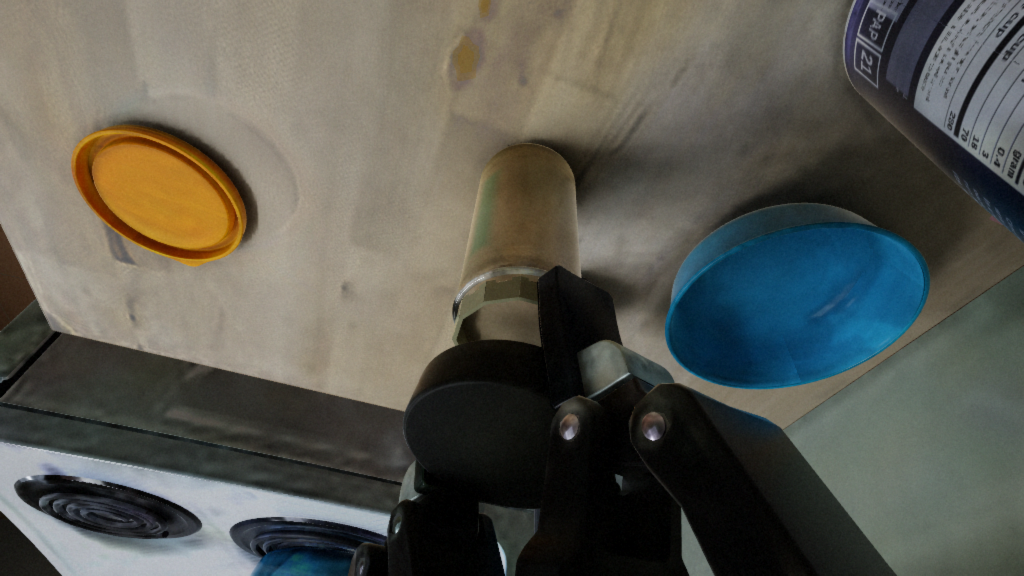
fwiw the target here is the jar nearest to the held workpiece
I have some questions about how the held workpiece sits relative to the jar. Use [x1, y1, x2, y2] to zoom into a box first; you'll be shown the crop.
[320, 100, 750, 530]
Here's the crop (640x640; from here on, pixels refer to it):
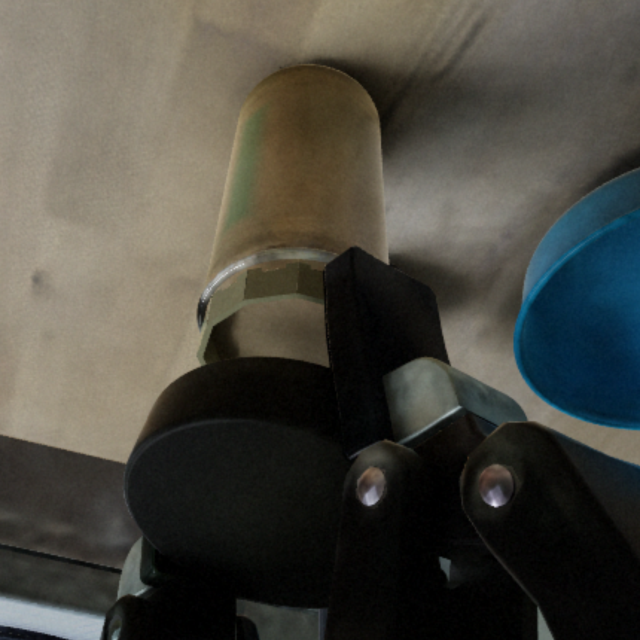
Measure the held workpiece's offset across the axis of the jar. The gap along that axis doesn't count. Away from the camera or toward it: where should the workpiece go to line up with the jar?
Away from it
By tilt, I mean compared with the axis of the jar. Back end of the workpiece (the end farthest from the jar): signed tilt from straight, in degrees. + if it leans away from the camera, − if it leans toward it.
-6°
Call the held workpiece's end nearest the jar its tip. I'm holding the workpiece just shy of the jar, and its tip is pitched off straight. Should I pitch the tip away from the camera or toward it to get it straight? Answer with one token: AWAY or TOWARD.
TOWARD
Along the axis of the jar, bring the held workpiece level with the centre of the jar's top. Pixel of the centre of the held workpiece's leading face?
(296, 306)
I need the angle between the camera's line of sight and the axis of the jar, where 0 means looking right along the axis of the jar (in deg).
50 degrees
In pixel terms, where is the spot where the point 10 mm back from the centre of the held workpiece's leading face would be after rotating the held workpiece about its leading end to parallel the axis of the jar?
(282, 513)
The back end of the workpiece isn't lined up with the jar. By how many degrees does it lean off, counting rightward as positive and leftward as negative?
-8°
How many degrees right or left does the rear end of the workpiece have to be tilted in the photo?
8° right.
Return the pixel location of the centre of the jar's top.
(292, 361)
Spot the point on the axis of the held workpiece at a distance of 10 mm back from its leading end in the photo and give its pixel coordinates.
(274, 508)
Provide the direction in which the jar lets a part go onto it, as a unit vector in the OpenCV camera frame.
[0.06, -0.69, 0.72]
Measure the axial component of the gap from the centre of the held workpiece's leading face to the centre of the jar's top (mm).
37.5 mm
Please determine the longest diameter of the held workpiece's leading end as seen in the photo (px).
289 px
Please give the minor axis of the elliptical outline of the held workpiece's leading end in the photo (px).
182 px
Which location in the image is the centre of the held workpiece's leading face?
(286, 460)
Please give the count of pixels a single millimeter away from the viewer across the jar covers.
2.8
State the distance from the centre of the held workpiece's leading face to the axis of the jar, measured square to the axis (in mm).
18.2 mm
